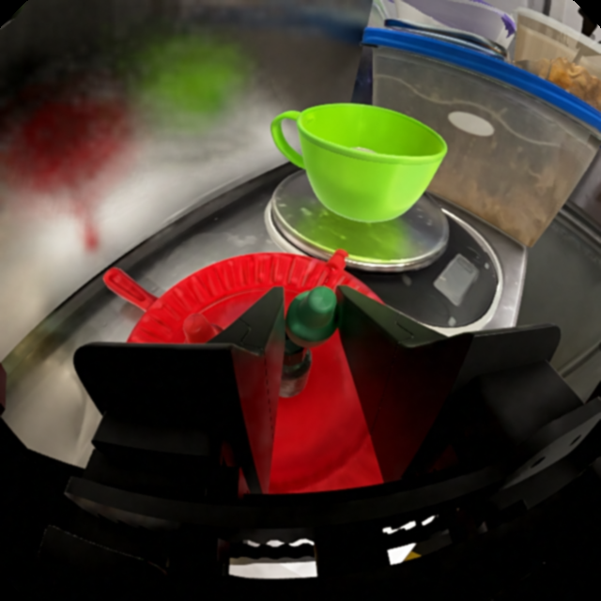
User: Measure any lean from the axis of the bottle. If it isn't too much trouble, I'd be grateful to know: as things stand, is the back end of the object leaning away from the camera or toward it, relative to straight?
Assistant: Toward
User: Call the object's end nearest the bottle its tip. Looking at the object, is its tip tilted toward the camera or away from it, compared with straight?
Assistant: away
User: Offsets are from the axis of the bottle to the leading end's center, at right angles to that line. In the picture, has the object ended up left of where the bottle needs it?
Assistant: No
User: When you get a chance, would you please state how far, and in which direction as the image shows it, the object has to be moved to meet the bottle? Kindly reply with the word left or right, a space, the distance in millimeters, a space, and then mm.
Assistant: left 8.3 mm
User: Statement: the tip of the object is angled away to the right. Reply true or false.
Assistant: false
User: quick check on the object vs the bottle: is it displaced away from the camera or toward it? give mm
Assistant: away from the camera, 1.3 mm
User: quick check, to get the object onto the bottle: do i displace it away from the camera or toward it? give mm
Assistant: toward the camera, 1.3 mm
